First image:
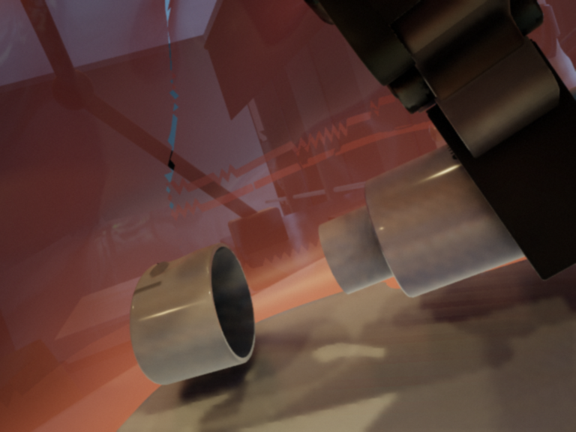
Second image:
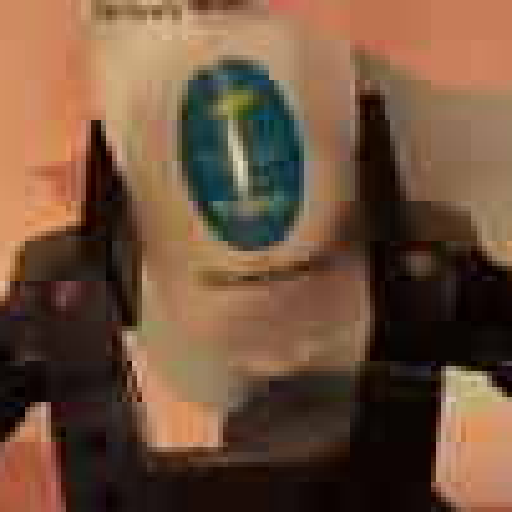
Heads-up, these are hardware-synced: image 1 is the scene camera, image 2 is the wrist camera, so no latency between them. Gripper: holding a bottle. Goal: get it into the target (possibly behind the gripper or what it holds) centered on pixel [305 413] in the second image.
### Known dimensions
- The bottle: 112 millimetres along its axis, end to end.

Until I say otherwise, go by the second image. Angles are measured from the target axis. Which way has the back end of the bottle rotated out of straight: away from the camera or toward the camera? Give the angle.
Toward the camera, 9°

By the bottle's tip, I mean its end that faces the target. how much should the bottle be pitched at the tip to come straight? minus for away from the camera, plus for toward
+9°

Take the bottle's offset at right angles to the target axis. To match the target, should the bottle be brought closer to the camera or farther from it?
Farther

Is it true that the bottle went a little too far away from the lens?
No

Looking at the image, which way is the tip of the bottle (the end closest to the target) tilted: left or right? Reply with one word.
left

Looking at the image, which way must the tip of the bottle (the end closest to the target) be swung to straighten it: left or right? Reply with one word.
right
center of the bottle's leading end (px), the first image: (334, 258)
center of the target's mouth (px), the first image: (234, 298)
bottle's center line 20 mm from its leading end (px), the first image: (412, 226)
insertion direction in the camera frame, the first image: [-0.95, 0.31, 0.08]
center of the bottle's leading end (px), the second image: (274, 344)
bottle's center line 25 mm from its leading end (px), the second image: (260, 268)
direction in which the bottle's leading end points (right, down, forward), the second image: [0.13, 0.77, 0.63]
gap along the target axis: 26 mm
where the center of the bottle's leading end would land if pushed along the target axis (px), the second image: (304, 419)
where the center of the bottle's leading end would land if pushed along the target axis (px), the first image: (232, 290)
